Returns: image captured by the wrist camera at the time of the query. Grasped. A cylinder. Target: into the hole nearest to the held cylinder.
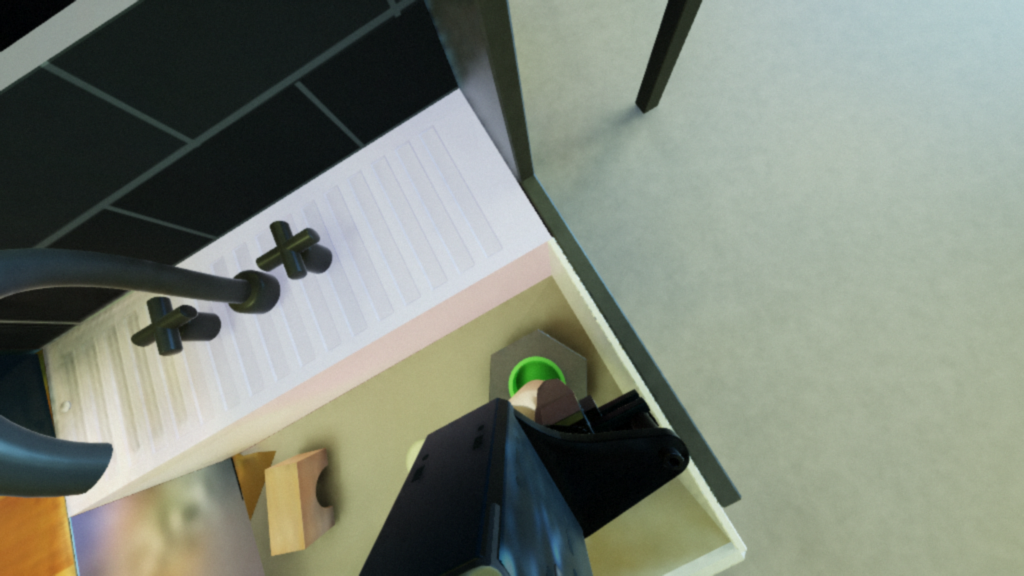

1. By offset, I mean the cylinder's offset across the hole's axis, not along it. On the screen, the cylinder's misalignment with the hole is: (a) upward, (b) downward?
(b) downward
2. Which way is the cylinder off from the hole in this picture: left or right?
right
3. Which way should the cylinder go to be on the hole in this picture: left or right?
left
